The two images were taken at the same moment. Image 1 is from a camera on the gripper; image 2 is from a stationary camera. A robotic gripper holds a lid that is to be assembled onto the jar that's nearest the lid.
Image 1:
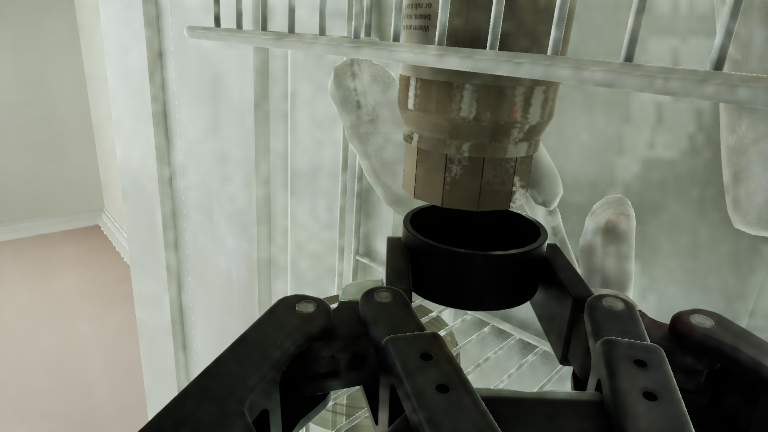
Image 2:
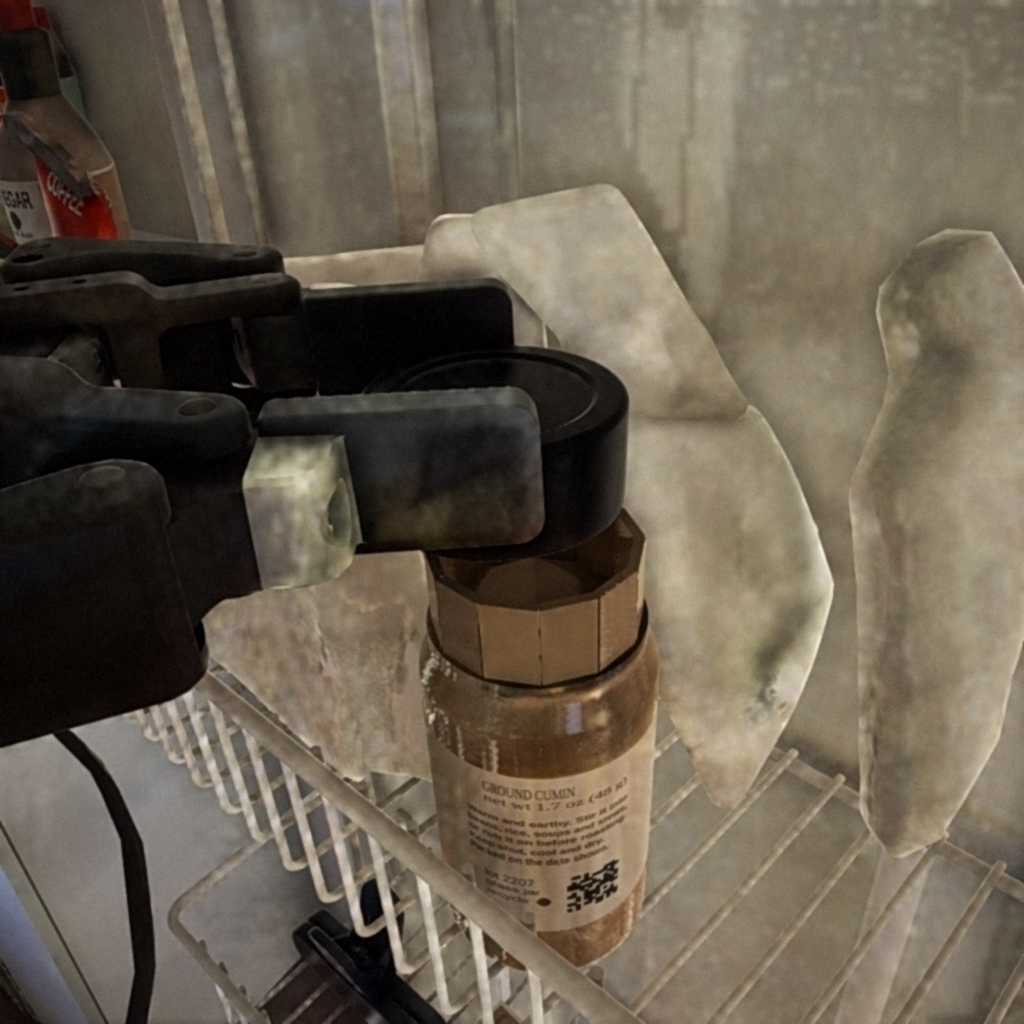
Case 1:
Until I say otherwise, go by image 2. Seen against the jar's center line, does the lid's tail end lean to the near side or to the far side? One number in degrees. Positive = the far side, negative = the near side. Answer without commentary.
1
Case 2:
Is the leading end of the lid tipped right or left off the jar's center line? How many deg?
0 degrees
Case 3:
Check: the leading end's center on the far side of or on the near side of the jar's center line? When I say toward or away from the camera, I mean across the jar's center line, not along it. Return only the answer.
far side
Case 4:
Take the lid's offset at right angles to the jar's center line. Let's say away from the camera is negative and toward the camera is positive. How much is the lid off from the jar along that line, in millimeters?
-3.0 mm
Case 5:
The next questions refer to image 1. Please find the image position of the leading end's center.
[474, 224]
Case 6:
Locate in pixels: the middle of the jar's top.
[463, 190]
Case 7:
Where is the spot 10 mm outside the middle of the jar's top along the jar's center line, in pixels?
[460, 220]
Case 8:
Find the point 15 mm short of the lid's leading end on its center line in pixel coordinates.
[469, 267]
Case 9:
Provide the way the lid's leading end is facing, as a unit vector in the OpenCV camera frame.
[0.03, -0.93, -0.36]
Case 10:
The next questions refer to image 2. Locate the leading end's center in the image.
[496, 490]
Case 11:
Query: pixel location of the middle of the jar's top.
[534, 540]
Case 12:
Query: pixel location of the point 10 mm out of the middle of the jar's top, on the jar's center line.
[532, 492]
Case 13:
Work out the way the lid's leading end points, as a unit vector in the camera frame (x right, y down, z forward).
[0.03, 0.86, 0.52]
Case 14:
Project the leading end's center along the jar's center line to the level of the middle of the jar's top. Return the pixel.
[498, 532]
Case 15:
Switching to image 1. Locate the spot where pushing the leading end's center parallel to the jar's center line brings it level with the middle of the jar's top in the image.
[477, 197]
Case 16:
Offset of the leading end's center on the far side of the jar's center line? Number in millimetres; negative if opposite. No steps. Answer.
-5.3
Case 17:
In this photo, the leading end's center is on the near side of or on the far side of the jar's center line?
near side
